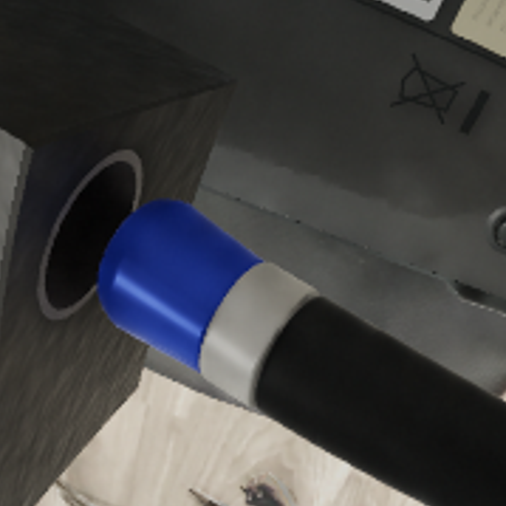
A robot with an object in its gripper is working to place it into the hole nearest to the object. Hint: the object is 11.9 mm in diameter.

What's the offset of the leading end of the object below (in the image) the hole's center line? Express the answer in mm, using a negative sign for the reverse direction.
-0.6
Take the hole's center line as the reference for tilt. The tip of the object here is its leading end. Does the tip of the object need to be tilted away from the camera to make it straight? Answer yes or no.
no
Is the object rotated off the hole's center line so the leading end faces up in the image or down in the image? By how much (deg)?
up, 3.9°
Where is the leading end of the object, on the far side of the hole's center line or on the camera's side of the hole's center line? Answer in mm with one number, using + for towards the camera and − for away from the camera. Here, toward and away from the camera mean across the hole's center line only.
0.6
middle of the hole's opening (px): (92, 236)
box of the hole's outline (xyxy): [45, 161, 136, 309]
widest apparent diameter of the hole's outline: 163 px
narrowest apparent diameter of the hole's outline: 61 px
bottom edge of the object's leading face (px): (100, 309)
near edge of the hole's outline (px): (63, 219)
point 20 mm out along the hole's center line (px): (286, 342)
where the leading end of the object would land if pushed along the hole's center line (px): (93, 228)
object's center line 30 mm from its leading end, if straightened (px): (443, 412)
